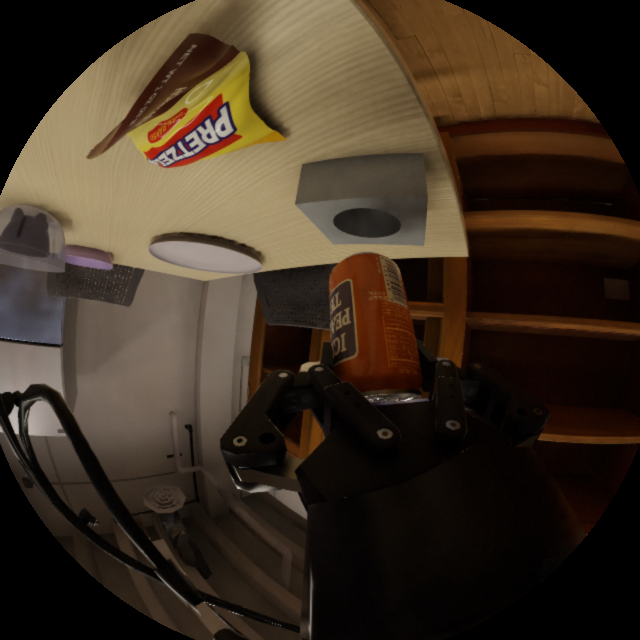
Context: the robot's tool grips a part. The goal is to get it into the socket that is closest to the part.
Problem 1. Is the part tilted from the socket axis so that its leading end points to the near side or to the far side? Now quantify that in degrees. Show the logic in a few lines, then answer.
If it were straight, the part would be seen about 76° from end-on
It's seen about 49° from end-on
Its tail end leans 76 - 49 = 27° to the near side, so its leading end points to the far side
Answer: Far side, 27 degrees

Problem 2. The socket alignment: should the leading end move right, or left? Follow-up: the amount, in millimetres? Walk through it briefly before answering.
Leading end at (363, 271), socket at (367, 224)
Gap along the axis ≈ 42.5 mm
Pushed straight in, it lands at (366, 225)
Its miss has a component of 0.1 px left
Scale that way ≈ 1.16 px/mm
Offset = 0.1 / 1.16 = 0.1 mm
Answer: Right, 0.1 mm

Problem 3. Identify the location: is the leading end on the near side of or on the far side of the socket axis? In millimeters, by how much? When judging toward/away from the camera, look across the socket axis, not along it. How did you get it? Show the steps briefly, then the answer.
Leading end at (363, 271), socket at (367, 224)
Gap along the axis ≈ 42.5 mm
Pushed straight in, it lands at (366, 225)
Its miss has a component of 0.4 px to the far side
Scale that way ≈ 0.49 px/mm
Offset = 0.4 / 0.49 = 0.8 mm
Answer: Far side, 0.8 mm

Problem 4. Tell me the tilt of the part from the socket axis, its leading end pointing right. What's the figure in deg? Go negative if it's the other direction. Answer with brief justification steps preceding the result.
Leading end at (363, 271)
50 mm back along its center line: (371, 325)
If it were straight, that would be at (358, 332)
The difference has a component of 11.3 px right
At about 1.32 px/mm, that's 11.3 / 1.32 = 8.6 mm
Its tail end leans asin(8.6 / 50) = 10° that way, so its leading end points left
Answer: -10
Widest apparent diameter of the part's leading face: 57 px
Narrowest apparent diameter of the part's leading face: 37 px
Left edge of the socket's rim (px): (333, 222)
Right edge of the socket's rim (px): (400, 227)
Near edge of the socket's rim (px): (367, 208)
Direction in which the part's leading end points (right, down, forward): [0.00, -0.87, 0.50]
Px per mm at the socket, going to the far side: 0.5
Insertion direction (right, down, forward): [0.11, -0.99, 0.03]
